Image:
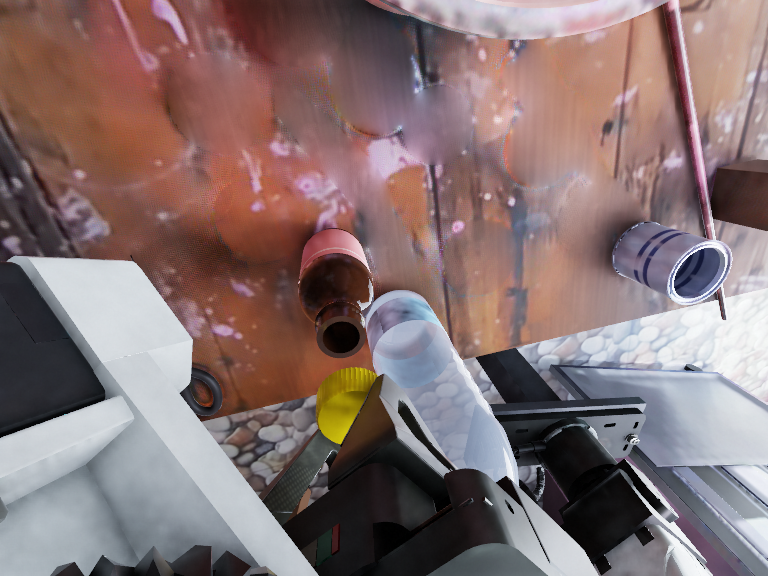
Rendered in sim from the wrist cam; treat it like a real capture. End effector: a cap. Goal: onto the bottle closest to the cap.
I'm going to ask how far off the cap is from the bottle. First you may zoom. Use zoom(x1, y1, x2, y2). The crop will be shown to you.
zoom(240, 280, 430, 470)
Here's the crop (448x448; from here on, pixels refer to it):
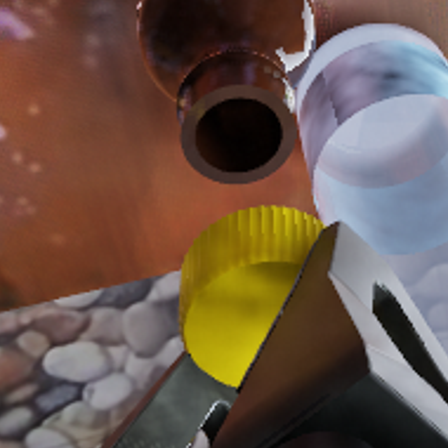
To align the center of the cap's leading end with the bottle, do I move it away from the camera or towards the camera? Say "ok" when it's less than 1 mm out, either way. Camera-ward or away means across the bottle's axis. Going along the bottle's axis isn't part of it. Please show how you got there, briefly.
Leading end at (264, 274), bottle at (238, 136)
Gap along the axis ≈ 33.5 mm
Pushed straight on, it lands at (252, 173)
Its miss has a component of 39.3 px away from the camera
Scale that way ≈ 3.85 px/mm
Offset = 39.3 / 3.85 = 10.2 mm
=> towards
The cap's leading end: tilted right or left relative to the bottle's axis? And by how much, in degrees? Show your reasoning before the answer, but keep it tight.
Leading end at (264, 274)
10 mm back along its center line: (267, 311)
If it were straight, that would be at (269, 311)
The difference has a component of 1.6 px left
At about 5.67 px/mm, that's 1.6 / 5.67 = 0.3 mm
Its tail end leans asin(0.3 / 10) = 2° that way, so its leading end points right
=> 2 degrees right
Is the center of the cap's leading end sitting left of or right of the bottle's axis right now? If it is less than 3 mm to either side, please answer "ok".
ok
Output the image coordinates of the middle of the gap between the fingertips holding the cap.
(284, 300)
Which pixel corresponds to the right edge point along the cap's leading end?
(346, 263)
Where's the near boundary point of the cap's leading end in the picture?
(257, 206)
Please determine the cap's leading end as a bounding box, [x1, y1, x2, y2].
[180, 205, 346, 337]
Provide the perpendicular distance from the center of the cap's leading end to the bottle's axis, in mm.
10.4
